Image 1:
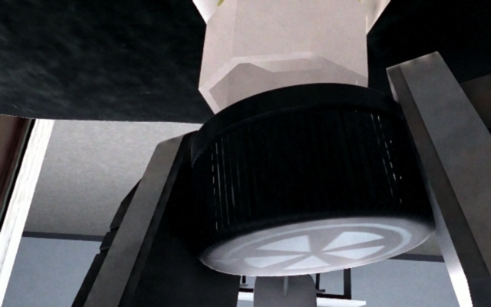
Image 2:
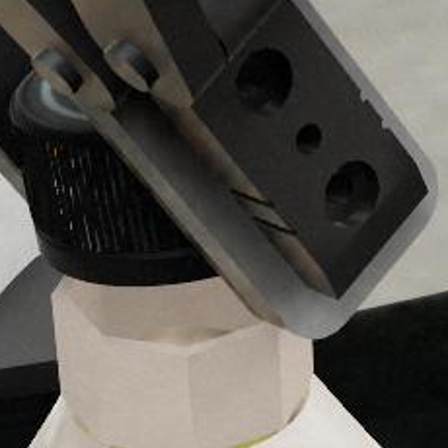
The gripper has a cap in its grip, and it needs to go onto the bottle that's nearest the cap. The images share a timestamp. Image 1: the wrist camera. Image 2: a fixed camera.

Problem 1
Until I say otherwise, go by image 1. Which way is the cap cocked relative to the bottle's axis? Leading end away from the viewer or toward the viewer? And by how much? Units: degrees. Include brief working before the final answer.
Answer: Leading end at (296, 146)
10 mm back along its center line: (307, 209)
If it were straight, that would be at (294, 211)
The difference has a component of 1.4 px toward the viewer
At about 1.83 px/mm, that's 1.4 / 1.83 = 0.8 mm
Its back end leans asin(0.8 / 10) = 5° that way, so its leading end points away from the viewer
=> away, 5°
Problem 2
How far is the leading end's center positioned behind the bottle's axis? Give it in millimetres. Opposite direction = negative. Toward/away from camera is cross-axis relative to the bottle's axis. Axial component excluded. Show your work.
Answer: Image 1: leading end at (296, 146), bottle at (284, 101)
Image 2: leading end at (192, 216), bottle at (179, 283)
Let g be the gap along the axis, d the offset away from image 1's camera, and s the offset to the right in image 1
s ≈ 2.1 mm
In image 1 it looks 6.6 mm out along the axis: 0.87 g + 0.49 d - 0.01 s = 6.6
In image 2 it looks 1.8 mm across the axis (right is positive): 0.97 d - 0.24 s = 1.8
Solving: g = 6.3 mm, d = 2.4 mm
=> +2.4
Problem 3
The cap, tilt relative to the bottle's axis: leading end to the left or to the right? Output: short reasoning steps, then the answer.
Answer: Leading end at (296, 146)
10 mm back along its center line: (307, 209)
If it were straight, that would be at (294, 211)
The difference has a component of 12.0 px to the right
At about 7.19 px/mm, that's 12.0 / 7.19 = 1.7 mm
Its back end leans asin(1.7 / 10) = 10° that way, so its leading end points to the left
=> left
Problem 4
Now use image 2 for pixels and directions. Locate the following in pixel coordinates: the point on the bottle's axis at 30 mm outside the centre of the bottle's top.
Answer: (158, 24)
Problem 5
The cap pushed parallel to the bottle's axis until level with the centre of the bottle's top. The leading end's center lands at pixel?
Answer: (196, 268)
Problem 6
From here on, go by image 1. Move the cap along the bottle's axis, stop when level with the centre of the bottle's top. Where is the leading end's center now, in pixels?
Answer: (298, 109)
